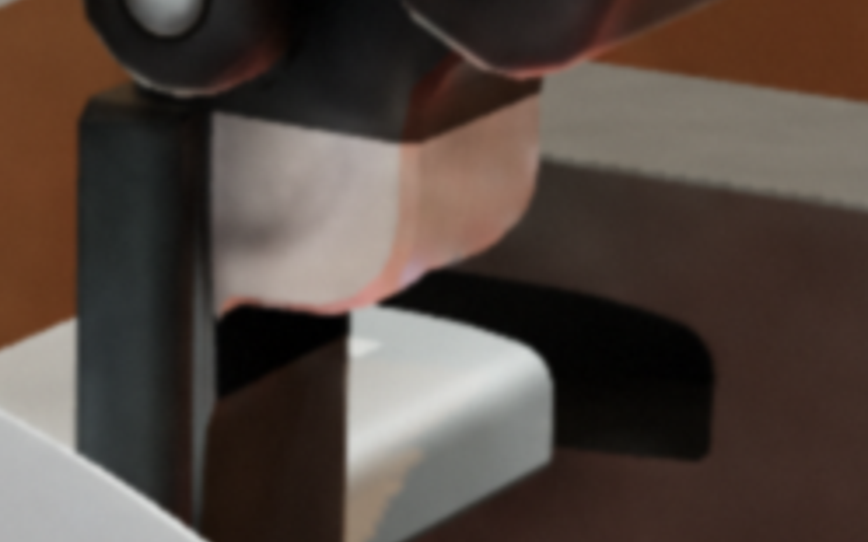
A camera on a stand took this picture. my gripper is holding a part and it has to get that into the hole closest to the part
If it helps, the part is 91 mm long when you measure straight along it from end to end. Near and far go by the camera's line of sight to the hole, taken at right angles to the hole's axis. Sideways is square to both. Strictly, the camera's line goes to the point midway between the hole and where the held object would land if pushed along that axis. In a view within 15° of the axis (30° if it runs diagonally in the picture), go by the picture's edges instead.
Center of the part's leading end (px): (341, 371)
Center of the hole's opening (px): (491, 357)
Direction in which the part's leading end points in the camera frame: [0.40, -0.28, 0.87]
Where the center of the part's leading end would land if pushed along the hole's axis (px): (413, 333)
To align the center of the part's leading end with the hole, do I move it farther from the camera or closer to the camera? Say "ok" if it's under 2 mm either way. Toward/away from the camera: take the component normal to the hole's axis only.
Closer
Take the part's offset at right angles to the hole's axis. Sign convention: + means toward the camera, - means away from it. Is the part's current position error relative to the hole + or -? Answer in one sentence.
The error is -.
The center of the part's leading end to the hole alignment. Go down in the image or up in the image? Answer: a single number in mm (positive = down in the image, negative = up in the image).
4
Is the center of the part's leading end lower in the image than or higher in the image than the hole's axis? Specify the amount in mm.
Higher, 4 mm
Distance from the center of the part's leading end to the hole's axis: 6 mm
